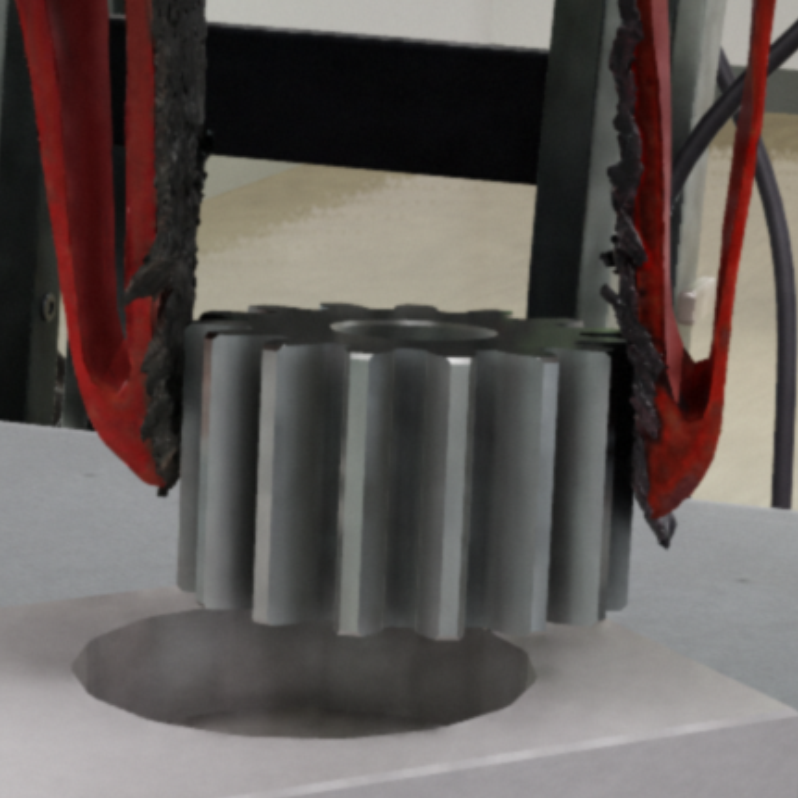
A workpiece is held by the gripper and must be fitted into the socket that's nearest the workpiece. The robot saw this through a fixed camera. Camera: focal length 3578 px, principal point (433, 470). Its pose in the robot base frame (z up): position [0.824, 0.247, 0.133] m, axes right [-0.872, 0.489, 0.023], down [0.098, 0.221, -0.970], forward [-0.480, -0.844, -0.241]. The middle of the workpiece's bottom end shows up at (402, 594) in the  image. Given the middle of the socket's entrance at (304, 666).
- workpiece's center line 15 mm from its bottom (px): (409, 437)
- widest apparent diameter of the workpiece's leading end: 449 px
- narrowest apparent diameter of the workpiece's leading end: 85 px
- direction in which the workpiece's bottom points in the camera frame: [-0.04, 0.99, 0.15]
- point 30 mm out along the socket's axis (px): (309, 357)
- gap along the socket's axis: 7.7 mm
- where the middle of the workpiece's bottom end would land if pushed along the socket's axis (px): (400, 672)
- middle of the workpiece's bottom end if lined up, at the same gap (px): (305, 588)
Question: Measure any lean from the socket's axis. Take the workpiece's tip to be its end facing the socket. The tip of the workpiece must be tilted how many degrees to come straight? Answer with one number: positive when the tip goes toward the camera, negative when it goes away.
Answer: -5°
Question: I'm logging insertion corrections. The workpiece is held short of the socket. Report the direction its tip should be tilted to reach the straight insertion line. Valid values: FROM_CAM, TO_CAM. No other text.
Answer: FROM_CAM
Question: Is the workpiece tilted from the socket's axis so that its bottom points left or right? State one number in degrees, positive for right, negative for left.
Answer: -1
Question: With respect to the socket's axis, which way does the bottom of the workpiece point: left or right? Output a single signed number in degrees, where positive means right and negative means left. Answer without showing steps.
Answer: -1
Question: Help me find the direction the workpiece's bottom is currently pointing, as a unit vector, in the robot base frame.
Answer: [0.06, 0.07, -1.00]
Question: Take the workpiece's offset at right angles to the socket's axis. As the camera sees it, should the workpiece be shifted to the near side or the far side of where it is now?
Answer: the far side
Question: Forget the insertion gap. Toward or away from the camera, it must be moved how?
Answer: Away from the camera
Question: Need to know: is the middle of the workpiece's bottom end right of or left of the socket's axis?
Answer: right
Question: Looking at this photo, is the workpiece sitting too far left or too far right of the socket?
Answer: It's sitting too far right.
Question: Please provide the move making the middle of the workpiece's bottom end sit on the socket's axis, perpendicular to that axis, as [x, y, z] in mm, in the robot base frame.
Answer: [7.3, -5.6, 0.0]
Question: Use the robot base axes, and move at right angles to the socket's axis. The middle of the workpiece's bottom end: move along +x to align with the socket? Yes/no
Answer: yes
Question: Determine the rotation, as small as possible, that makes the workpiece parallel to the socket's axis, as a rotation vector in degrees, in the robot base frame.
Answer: [-4, 3, 0]
